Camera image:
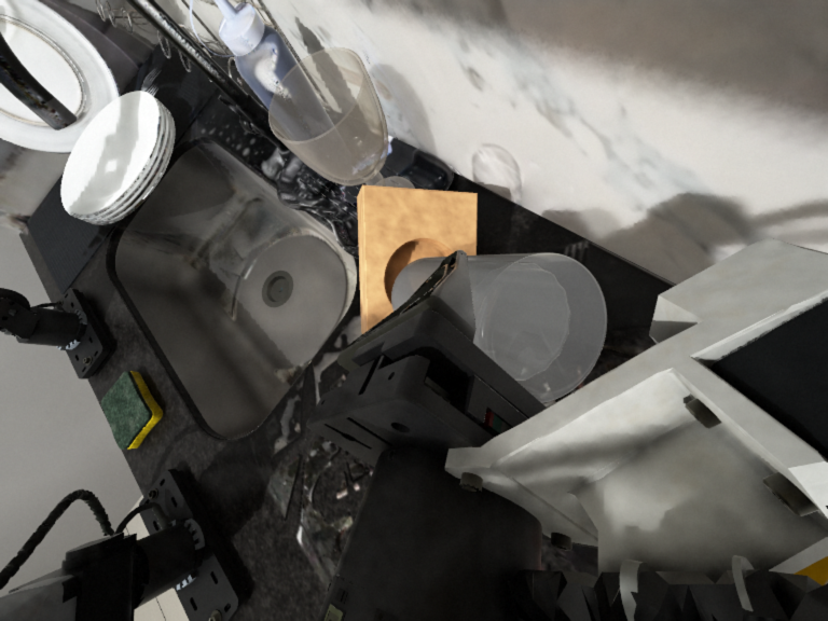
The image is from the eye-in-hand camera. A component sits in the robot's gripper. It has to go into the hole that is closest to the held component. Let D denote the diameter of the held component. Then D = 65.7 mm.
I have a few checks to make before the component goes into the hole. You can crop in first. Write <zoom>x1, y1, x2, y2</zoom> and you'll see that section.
<zoom>300, 150, 590, 440</zoom>
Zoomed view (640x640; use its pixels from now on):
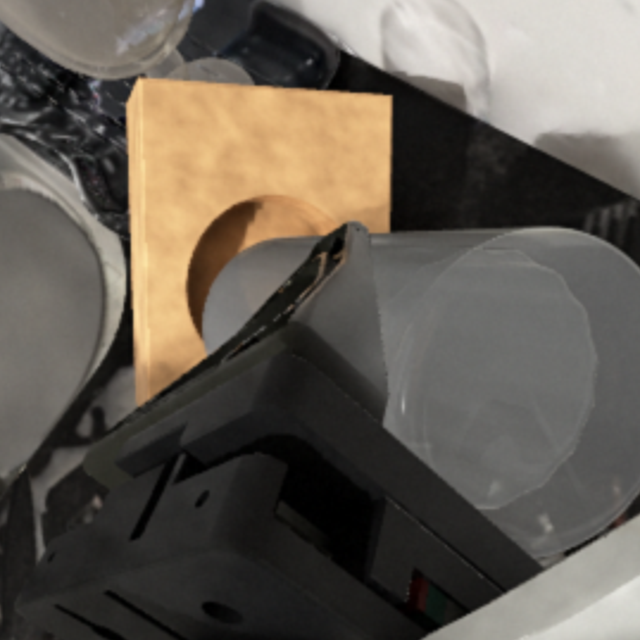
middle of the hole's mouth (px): (276, 288)
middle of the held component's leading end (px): (286, 324)
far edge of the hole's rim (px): (358, 301)
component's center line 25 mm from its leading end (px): (310, 331)
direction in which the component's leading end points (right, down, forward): [-0.28, -0.14, 0.95]
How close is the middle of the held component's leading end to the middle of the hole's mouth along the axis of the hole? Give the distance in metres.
Can't tell exactly at this size: about 0.0000 to 0.0180 m. A closer look would help.
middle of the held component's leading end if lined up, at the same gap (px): (285, 288)
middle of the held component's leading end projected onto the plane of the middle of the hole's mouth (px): (277, 322)
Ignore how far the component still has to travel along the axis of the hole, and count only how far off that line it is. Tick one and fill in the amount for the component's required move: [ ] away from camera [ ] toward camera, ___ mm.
Toward camera, 2.5 mm
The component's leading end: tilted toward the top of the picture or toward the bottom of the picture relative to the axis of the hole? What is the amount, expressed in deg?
1 deg up
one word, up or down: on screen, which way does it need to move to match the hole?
up
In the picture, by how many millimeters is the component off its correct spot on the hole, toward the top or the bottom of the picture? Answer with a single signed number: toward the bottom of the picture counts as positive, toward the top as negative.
+13.3 mm
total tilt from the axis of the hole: 1 deg
